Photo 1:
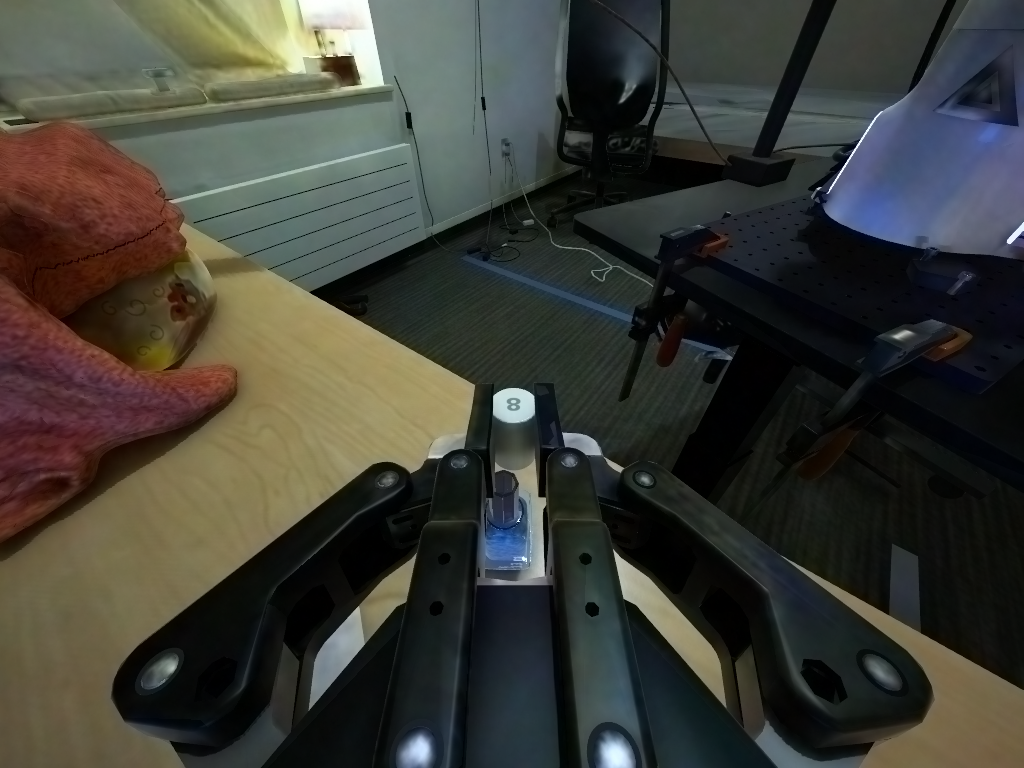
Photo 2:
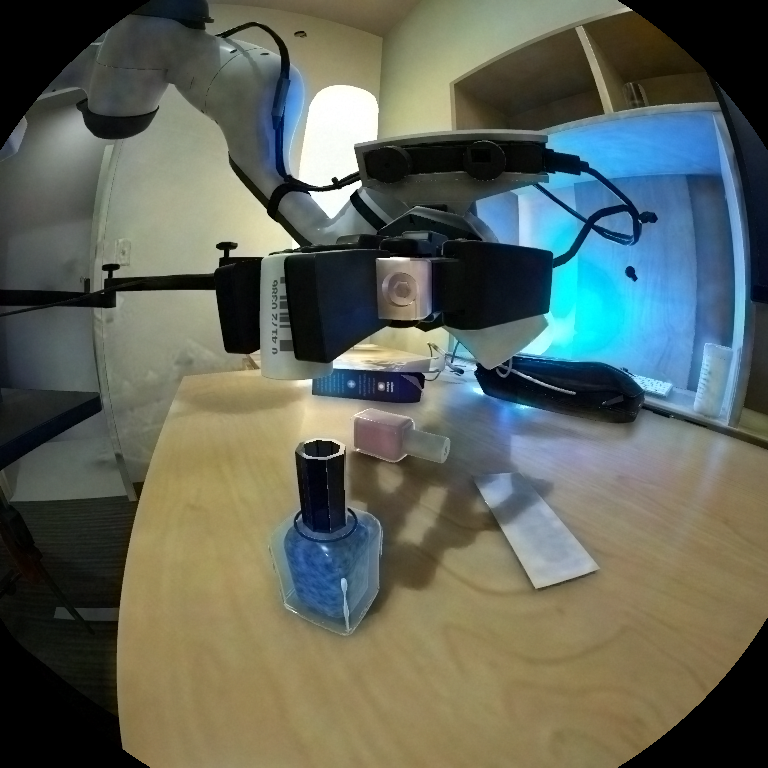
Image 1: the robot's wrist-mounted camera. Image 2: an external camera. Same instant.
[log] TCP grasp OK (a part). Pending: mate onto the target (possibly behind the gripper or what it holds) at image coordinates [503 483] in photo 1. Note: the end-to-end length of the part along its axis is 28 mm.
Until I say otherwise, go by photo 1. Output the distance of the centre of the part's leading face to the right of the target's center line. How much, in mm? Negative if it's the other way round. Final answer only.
4.8
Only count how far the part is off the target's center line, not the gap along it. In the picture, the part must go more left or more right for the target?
More left
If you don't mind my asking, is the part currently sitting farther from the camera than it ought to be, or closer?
farther
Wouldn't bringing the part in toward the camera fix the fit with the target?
Yes
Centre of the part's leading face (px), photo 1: [513, 451]
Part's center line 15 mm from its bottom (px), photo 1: [513, 427]
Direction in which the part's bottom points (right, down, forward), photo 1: [0.01, 0.72, 0.69]
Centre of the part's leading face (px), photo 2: [297, 372]
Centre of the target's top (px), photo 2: [320, 448]
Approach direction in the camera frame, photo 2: [-0.03, 0.97, 0.24]
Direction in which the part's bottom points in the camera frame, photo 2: [-0.03, 0.97, 0.24]
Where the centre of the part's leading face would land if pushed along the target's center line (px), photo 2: [300, 447]
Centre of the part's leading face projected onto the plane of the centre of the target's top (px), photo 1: [514, 478]
